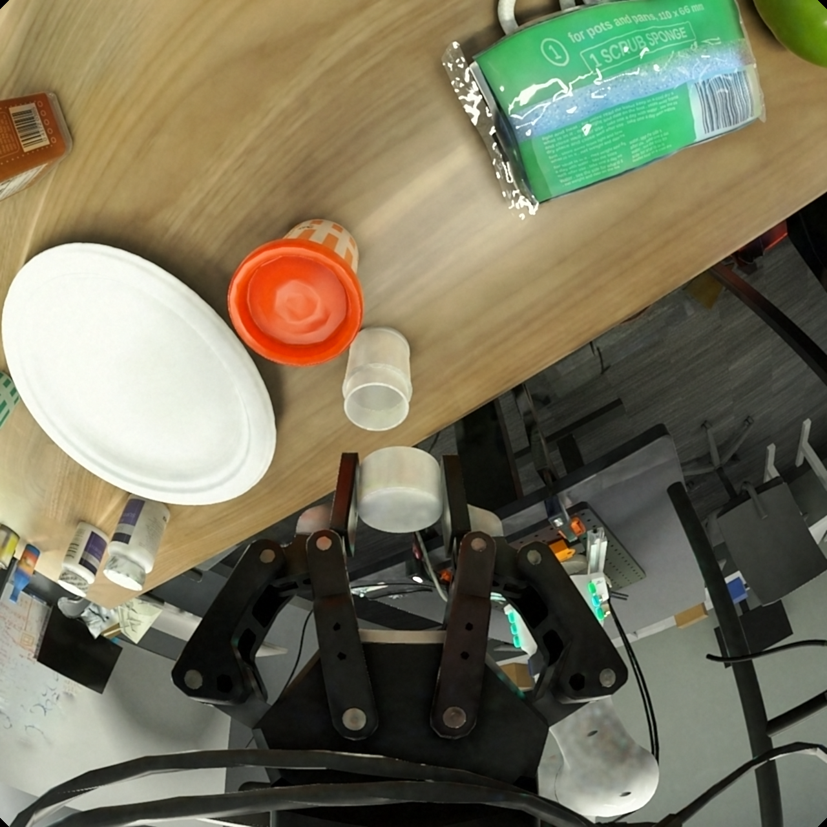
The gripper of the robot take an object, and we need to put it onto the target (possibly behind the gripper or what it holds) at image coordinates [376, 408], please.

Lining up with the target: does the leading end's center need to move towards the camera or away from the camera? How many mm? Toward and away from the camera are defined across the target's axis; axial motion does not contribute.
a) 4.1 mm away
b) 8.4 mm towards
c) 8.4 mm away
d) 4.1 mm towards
d
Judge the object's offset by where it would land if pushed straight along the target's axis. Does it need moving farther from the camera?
No.
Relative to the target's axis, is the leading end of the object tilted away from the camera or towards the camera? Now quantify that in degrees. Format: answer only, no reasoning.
1° towards
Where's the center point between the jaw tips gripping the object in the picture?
(399, 467)
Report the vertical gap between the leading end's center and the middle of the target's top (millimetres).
33.2
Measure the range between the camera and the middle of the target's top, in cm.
18.2 cm
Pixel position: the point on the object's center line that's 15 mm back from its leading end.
(399, 503)
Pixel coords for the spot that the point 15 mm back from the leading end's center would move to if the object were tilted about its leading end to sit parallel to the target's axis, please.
(399, 502)
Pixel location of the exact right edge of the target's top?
(408, 409)
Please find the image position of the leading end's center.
(399, 472)
